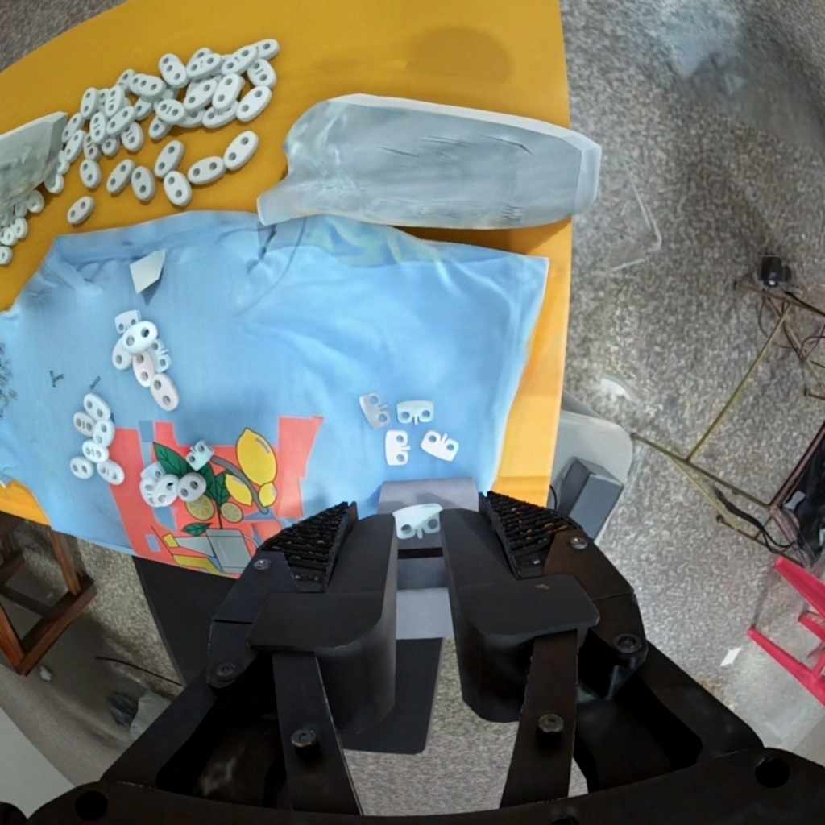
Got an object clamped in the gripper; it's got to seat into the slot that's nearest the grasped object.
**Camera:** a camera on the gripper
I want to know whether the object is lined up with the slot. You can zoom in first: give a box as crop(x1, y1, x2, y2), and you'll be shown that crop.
crop(350, 470, 480, 600)
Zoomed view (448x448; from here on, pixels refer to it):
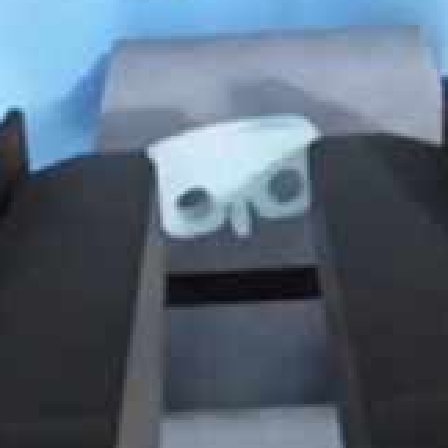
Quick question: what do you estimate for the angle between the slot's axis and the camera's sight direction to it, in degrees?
55
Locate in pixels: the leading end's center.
(239, 228)
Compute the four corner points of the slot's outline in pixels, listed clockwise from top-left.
(133, 274), (319, 265), (322, 299), (128, 308)
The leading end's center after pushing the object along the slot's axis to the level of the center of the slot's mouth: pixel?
(244, 287)
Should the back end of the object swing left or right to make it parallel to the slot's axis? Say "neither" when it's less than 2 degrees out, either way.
neither
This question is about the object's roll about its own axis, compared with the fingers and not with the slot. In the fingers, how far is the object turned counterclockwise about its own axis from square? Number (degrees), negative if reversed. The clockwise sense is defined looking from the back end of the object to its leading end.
15
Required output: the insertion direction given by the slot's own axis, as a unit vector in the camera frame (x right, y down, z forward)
[0.08, 0.96, 0.28]
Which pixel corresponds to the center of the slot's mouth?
(225, 287)
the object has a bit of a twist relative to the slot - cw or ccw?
ccw
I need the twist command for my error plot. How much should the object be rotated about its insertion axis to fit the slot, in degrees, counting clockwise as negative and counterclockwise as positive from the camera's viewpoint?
-17°
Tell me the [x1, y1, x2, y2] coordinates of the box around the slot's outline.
[128, 265, 322, 308]
